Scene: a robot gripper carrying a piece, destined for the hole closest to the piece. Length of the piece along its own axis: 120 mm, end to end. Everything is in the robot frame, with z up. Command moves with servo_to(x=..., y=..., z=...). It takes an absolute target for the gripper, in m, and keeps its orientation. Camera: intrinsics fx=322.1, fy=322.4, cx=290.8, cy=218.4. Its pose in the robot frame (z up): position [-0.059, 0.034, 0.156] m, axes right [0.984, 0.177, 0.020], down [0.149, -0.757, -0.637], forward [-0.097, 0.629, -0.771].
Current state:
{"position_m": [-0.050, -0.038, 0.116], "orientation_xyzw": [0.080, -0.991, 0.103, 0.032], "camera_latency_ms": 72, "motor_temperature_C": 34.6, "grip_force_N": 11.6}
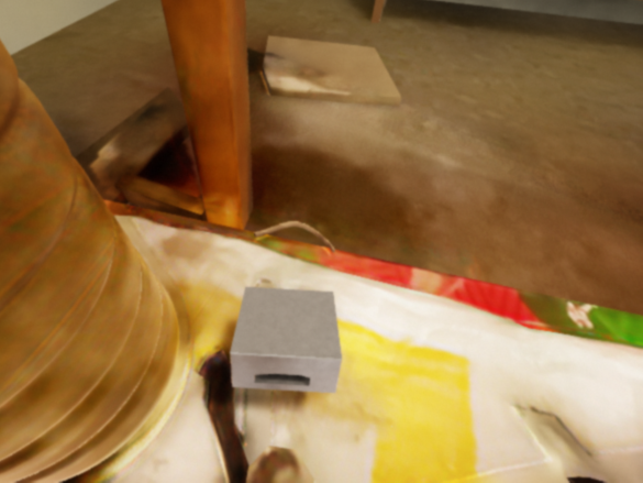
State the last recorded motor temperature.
34.6 C
